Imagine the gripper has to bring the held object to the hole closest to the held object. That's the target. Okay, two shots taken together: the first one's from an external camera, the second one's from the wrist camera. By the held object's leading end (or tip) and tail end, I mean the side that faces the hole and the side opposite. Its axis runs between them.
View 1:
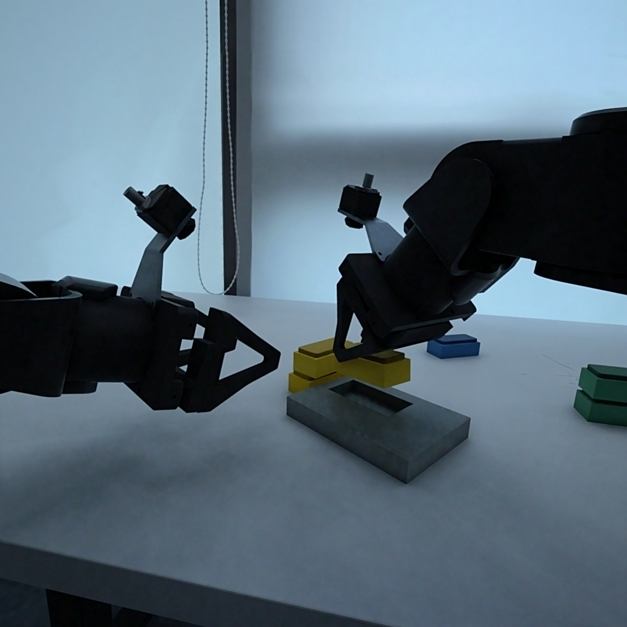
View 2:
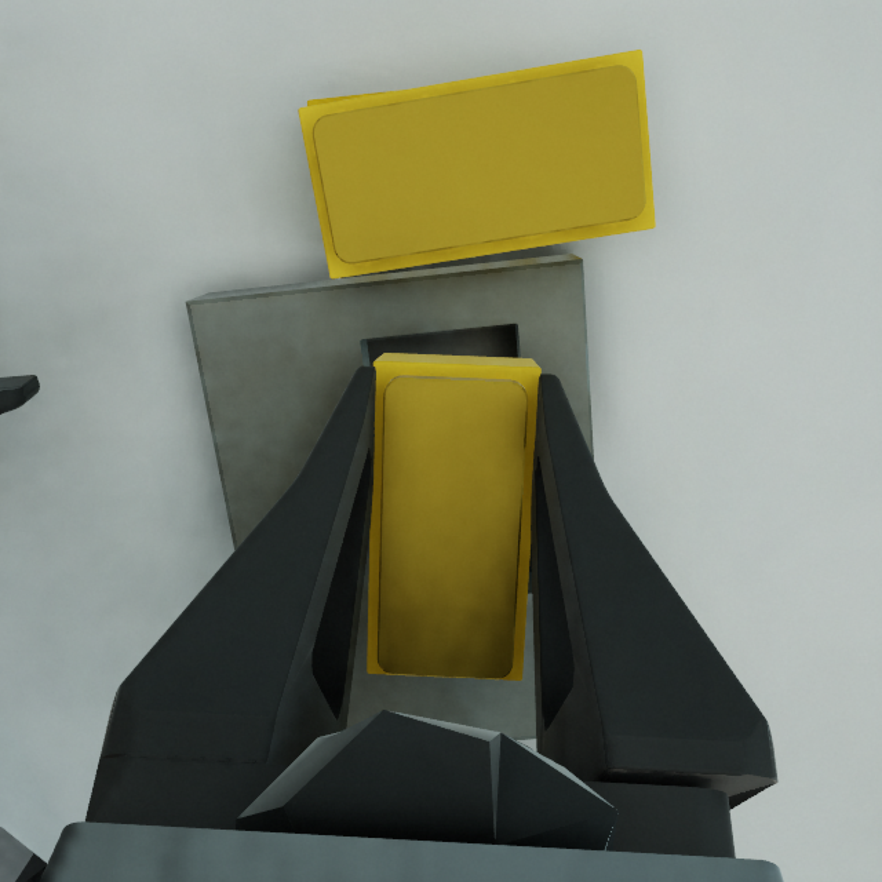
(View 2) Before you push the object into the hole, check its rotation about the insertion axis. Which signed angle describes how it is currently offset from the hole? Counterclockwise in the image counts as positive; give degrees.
-8°
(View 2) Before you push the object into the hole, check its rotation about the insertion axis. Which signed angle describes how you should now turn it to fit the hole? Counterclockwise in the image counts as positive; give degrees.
+8°
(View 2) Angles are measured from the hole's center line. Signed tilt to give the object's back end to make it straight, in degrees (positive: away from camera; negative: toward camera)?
+6°
